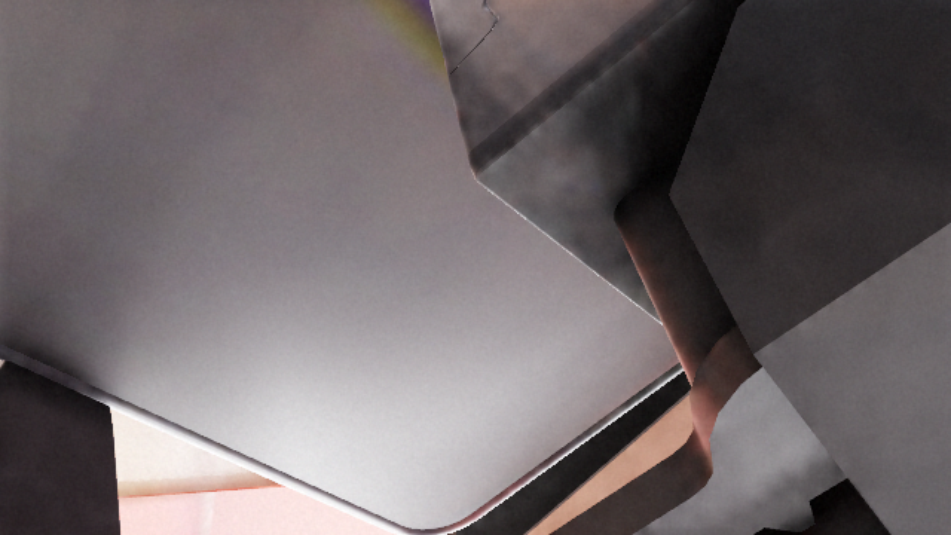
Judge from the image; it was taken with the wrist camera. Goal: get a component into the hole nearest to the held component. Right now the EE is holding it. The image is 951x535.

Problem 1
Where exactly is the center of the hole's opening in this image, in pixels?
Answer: (611, 421)

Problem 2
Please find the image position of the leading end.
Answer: (594, 412)

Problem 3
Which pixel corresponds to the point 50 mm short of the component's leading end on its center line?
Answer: (394, 284)

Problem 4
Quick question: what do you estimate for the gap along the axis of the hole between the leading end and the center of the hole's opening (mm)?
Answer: 5 mm

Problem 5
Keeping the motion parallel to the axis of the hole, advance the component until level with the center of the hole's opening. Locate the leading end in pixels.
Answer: (611, 421)

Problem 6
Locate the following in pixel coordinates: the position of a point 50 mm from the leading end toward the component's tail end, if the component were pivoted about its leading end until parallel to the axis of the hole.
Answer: (374, 295)

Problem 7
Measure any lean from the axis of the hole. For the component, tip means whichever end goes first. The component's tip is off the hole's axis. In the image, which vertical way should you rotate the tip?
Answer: Up

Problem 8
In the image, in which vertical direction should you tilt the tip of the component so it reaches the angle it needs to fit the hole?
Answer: Up

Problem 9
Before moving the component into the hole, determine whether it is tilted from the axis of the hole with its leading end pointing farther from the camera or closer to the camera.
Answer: Farther

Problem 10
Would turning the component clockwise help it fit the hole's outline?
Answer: No.
